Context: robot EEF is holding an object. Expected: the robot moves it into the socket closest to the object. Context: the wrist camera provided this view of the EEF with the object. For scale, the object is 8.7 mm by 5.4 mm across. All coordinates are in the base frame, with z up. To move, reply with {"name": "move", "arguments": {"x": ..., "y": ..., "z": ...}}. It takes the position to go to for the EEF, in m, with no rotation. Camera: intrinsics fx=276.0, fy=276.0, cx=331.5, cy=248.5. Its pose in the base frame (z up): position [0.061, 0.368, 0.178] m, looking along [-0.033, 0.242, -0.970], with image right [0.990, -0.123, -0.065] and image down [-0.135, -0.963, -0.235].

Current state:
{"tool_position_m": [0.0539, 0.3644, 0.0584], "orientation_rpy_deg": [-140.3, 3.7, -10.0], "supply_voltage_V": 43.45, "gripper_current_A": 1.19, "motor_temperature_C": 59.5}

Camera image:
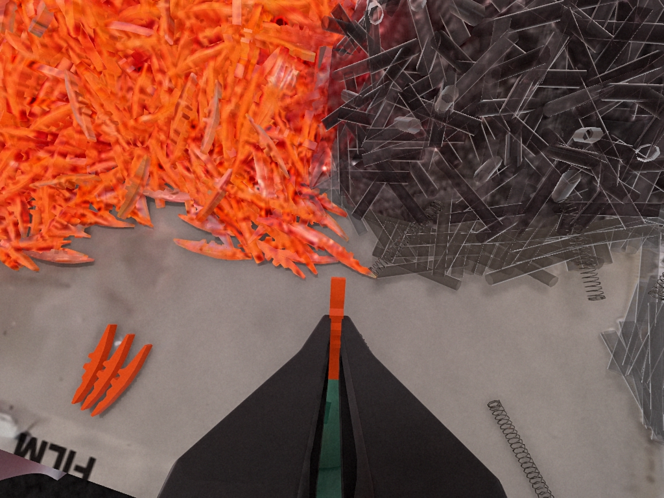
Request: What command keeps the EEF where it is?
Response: {"name": "move", "arguments": {"x": 0.0539, "y": 0.3644, "z": 0.0584}}
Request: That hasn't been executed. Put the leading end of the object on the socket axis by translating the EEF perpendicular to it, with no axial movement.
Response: {"name": "move", "arguments": {"x": 0.0502, "y": 0.3634, "z": 0.0622}}
